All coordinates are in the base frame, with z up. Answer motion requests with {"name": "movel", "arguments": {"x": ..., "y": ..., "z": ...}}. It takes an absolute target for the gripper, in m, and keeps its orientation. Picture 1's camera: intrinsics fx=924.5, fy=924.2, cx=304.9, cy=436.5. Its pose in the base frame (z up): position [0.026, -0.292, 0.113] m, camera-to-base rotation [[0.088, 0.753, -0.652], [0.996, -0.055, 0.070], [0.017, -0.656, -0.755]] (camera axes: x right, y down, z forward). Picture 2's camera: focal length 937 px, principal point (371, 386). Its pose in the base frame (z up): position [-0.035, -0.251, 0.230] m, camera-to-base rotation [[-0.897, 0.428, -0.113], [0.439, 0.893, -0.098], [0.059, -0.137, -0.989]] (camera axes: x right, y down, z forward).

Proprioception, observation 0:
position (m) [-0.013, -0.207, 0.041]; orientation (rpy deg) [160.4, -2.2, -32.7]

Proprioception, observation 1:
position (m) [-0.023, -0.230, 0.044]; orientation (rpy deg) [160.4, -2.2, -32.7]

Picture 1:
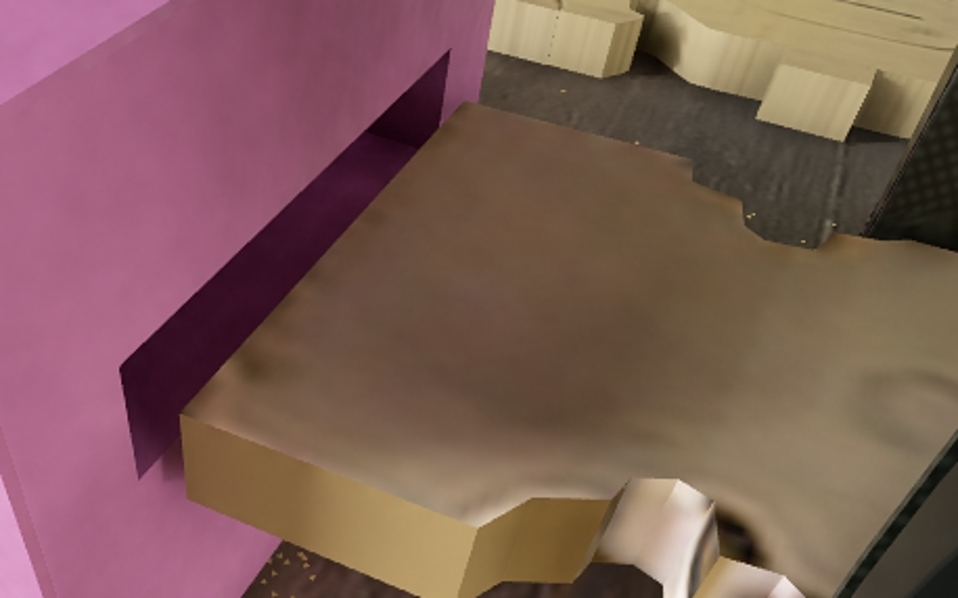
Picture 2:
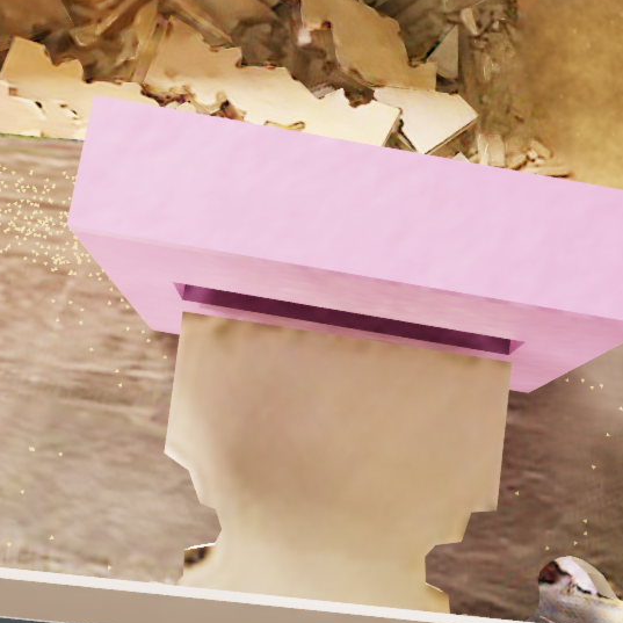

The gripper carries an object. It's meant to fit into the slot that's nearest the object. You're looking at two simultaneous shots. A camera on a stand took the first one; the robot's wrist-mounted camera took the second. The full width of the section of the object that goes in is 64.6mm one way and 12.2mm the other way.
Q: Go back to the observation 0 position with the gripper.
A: {"name": "movel", "arguments": {"x": -0.013, "y": -0.207, "z": 0.041}}
